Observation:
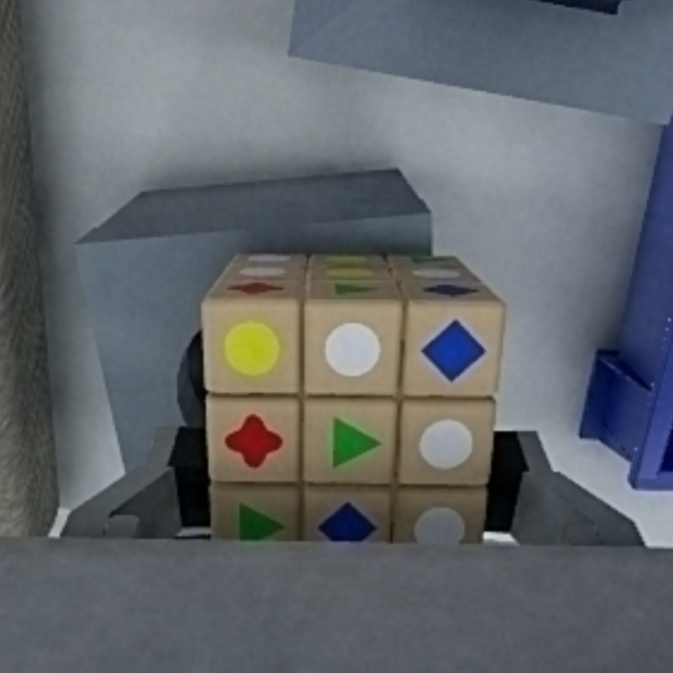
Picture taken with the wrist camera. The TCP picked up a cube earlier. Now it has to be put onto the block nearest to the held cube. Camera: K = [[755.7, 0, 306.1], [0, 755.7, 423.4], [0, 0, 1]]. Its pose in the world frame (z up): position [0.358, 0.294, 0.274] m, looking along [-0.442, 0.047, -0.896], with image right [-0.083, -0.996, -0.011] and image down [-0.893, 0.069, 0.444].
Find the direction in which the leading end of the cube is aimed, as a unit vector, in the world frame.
[-0.09, 0.00, -1.00]

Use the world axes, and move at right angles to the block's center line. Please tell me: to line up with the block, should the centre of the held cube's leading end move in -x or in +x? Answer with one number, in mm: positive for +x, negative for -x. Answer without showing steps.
-9.6

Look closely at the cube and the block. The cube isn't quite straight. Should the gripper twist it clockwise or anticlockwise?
anticlockwise

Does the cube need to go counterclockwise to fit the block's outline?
Yes

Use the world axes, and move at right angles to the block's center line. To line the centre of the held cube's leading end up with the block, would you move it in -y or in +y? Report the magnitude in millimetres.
+y, 20.9 mm

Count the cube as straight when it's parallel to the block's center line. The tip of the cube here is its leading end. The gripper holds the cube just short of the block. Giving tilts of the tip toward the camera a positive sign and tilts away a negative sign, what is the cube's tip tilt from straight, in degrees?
-5°

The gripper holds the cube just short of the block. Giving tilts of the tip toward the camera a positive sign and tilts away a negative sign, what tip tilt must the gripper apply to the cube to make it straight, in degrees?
+5°

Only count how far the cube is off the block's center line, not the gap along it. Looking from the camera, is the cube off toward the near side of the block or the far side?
Near side

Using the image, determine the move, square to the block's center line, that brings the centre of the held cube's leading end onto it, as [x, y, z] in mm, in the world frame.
[-9.6, 20.9, 0.0]
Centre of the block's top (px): (270, 393)
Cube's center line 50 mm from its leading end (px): (348, 429)
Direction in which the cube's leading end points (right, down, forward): [0.02, -0.36, 0.93]
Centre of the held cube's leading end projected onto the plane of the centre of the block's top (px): (342, 355)
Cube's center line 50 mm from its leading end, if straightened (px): (351, 450)
